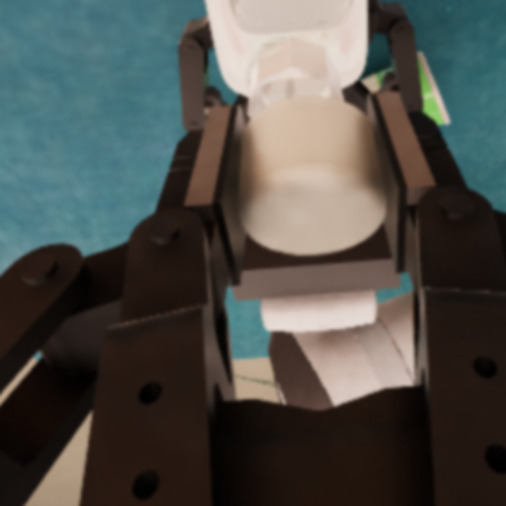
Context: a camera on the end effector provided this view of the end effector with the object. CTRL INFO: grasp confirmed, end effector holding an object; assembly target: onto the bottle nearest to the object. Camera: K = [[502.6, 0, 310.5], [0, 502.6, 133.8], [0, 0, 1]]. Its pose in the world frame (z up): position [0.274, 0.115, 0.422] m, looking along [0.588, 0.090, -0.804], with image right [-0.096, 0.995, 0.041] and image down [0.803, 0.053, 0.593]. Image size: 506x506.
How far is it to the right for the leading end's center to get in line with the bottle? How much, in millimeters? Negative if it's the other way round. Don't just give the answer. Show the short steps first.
Leading end at [308, 145], bottle at [295, 110]
Gap along the axis ≈ 19.3 mm
Pushed straight on, it lands at [305, 101]
Its miss has a component of 10.0 px to the right
Scale that way ≈ 3.69 px/mm
Offset = 10.0 / 3.69 = 2.7 mm
Answer: -2.7
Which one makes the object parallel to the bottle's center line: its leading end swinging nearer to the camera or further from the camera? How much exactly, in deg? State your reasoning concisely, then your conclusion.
If it were straight, the object would be seen about 38° from end-on
It's seen about 48° from end-on
Its rear end leans 48 - 38 = 10° further from the camera, so its leading end points nearer to the camera
Answer: further, 10 degrees
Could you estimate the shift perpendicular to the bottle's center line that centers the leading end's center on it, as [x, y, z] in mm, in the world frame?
[2.9, -2.4, 0.0]
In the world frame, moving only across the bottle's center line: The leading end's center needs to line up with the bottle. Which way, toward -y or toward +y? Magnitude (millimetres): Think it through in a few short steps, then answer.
Move to the right ≈ -2.7 mm, along [-0.12, 0.99, 0.00]
Move further from the camera ≈ 2.6 mm, along [0.99, 0.12, 0.00]
y: -2.7 × 0.99 + 2.6 × 0.12 = -2.4 mm
Answer: -y, 2.4 mm
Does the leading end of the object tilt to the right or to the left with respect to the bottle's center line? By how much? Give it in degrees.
0 degrees
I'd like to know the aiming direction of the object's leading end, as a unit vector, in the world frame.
[-0.17, -0.03, -0.98]
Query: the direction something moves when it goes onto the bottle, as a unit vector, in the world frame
[0.00, 0.00, -1.00]
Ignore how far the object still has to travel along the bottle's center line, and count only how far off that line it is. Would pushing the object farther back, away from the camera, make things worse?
No
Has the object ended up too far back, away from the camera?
No
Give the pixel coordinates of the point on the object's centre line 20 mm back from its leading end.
[313, 215]
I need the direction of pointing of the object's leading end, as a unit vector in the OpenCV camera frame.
[-0.05, -0.73, 0.69]
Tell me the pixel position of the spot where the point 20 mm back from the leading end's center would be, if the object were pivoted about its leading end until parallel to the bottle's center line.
[311, 204]
